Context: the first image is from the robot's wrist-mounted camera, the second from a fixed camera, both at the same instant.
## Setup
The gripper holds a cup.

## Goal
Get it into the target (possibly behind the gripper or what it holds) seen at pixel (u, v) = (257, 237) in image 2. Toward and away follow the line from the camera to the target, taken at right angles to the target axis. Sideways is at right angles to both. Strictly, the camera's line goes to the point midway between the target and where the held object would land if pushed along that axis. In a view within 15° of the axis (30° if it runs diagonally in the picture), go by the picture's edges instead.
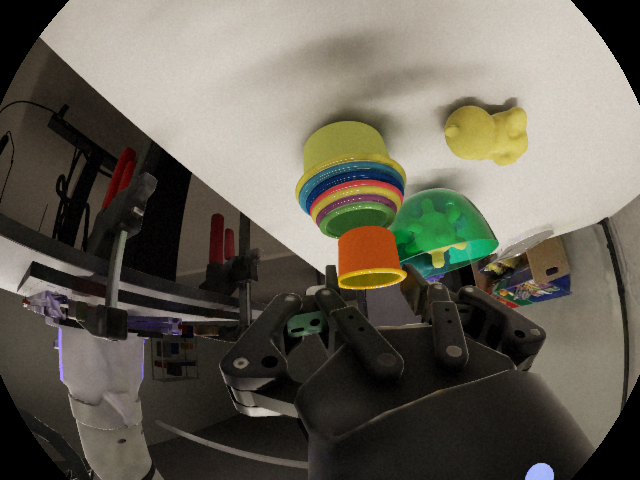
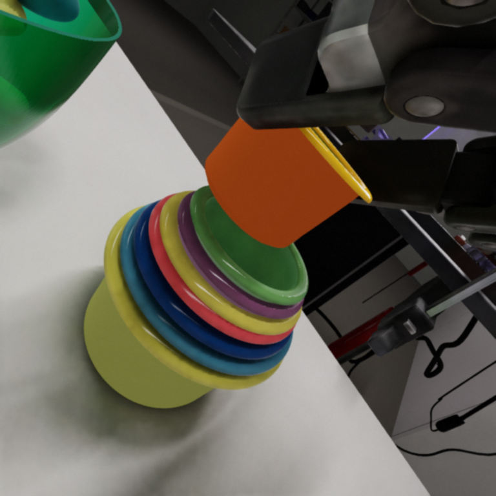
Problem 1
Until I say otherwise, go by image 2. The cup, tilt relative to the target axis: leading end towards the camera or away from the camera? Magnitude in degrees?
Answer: Towards, 2°
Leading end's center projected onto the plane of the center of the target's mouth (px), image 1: (364, 229)
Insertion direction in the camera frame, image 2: [-0.63, 0.62, 0.47]
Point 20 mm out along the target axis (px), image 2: (295, 199)
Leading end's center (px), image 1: (365, 237)
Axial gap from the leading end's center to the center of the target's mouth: 6 mm
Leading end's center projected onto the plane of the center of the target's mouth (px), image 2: (236, 215)
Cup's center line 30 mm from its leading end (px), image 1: (369, 276)
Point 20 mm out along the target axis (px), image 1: (362, 251)
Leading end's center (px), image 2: (246, 204)
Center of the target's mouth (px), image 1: (358, 225)
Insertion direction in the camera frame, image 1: [-0.09, -0.92, 0.37]
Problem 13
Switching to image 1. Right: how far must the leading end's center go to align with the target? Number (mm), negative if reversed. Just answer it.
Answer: -4
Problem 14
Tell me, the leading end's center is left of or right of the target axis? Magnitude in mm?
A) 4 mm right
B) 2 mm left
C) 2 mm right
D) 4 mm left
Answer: A
